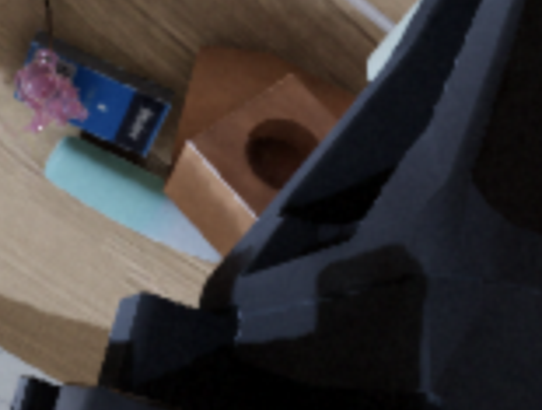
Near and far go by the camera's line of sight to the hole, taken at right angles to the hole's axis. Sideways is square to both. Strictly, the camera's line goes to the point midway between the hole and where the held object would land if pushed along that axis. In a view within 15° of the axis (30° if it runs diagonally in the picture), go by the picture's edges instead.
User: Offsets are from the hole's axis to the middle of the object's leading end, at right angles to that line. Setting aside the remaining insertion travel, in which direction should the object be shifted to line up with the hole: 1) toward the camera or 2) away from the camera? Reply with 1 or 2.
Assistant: 2
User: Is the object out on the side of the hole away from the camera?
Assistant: No
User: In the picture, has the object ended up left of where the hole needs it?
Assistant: No
